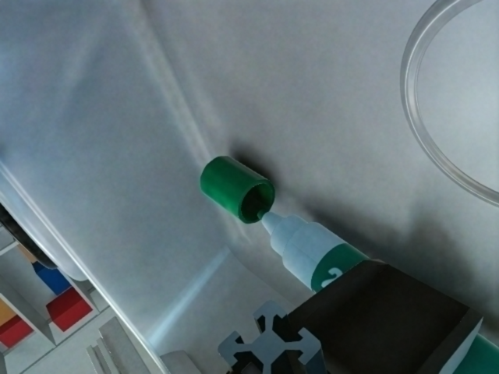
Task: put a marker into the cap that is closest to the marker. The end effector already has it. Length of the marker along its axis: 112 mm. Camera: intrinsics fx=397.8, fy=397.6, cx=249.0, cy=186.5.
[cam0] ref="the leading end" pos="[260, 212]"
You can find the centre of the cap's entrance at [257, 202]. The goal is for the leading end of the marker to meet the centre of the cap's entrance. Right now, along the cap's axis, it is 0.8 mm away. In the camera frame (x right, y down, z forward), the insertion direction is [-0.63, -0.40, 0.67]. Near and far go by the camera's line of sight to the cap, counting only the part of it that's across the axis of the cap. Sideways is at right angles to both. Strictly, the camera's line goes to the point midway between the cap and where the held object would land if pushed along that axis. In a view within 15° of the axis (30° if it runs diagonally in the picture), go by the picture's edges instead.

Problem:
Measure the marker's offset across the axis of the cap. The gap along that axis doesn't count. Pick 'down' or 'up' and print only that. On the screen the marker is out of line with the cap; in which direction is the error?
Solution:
down

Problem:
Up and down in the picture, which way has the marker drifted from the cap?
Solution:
Down

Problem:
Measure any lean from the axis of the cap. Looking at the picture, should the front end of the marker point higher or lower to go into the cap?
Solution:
lower

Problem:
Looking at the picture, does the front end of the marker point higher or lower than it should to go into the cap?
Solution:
higher

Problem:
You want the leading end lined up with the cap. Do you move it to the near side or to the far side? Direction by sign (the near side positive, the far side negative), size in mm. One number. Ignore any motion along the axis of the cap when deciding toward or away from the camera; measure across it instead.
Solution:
3.7

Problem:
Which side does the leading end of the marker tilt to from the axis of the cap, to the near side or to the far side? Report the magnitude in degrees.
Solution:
1° to the far side

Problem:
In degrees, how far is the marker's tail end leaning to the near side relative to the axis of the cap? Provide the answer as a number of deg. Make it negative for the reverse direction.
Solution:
1
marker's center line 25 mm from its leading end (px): [310, 251]
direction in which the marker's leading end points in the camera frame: [-0.59, -0.43, 0.68]
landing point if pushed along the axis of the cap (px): [259, 211]
